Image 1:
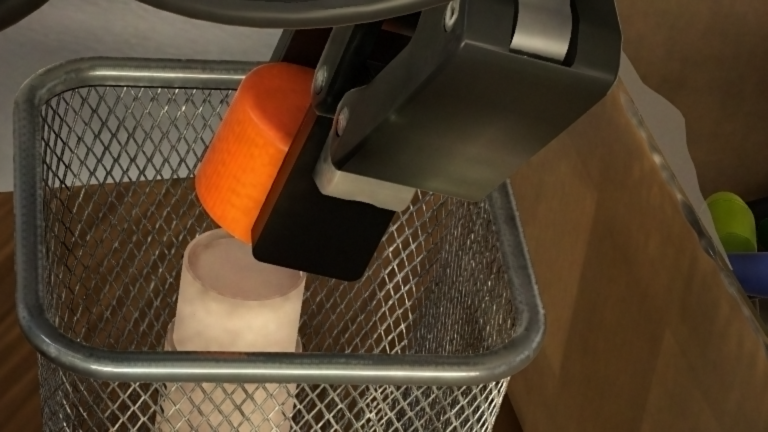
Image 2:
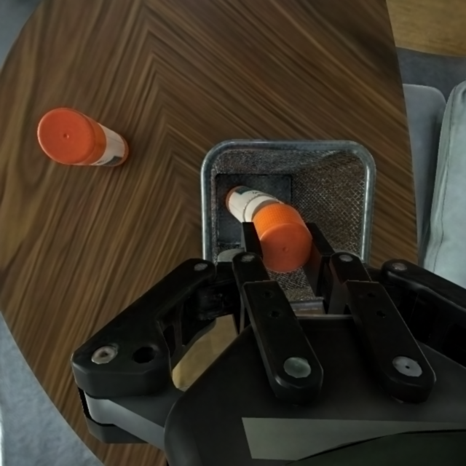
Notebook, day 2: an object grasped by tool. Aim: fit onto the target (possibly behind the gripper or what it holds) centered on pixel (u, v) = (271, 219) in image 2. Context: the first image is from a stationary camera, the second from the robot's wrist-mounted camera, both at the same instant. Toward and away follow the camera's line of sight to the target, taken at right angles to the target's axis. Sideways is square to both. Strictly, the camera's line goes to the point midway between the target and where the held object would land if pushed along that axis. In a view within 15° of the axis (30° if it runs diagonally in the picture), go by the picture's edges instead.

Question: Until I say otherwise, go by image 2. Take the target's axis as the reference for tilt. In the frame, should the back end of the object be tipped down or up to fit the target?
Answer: up
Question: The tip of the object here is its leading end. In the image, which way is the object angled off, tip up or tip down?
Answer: Tip up
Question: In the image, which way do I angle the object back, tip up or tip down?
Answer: Tip down
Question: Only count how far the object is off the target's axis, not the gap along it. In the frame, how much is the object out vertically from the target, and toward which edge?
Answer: 2.2 mm, toward the bottom edge
